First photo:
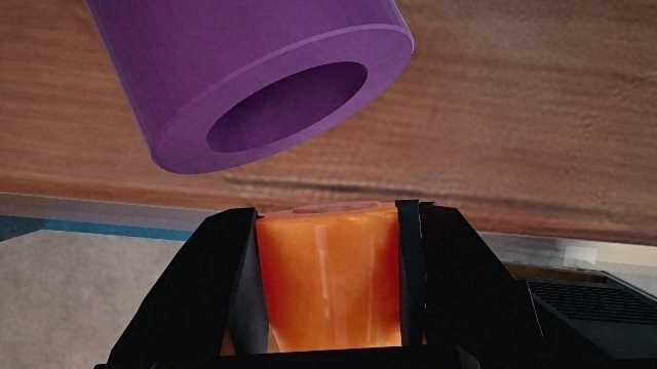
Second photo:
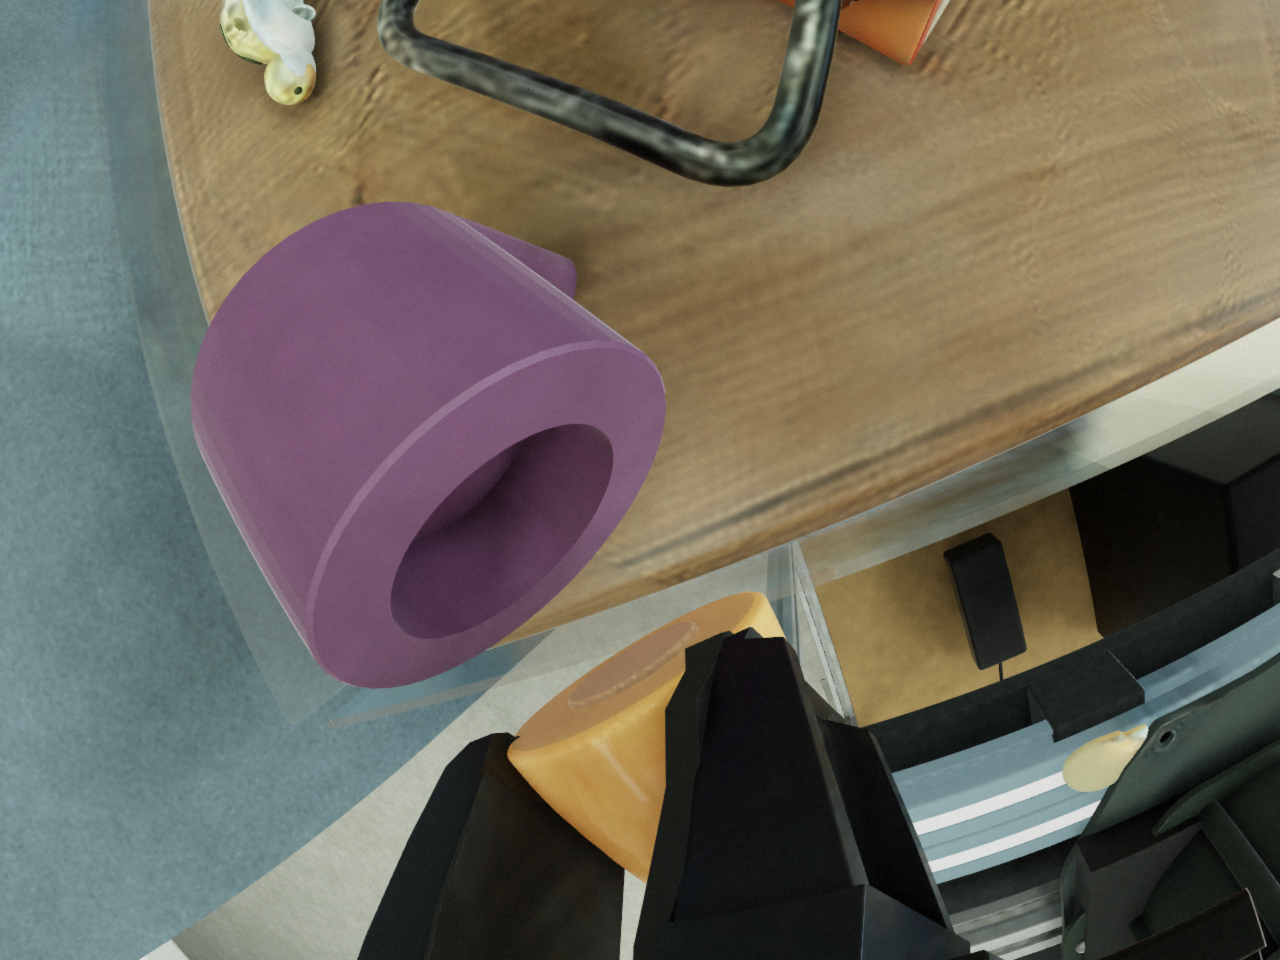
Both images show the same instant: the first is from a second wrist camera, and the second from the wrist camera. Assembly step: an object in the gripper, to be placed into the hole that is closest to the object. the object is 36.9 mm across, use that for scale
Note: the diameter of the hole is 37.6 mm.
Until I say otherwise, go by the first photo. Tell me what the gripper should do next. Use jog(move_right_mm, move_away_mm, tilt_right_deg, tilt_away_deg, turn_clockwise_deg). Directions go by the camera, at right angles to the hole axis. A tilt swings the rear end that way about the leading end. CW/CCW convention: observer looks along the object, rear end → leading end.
jog(0.4, -0.3, 21, -11, 0)
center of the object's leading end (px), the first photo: [331, 204]
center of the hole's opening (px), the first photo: [288, 110]
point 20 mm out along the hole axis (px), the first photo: [328, 193]
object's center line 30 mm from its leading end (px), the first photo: [343, 348]
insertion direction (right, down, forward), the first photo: [-0.43, -0.89, 0.17]
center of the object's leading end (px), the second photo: [626, 661]
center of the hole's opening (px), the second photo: [510, 539]
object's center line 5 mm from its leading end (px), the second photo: [647, 694]
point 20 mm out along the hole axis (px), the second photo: [613, 646]
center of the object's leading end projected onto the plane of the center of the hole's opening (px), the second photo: [510, 541]
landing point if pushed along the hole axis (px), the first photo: [286, 111]
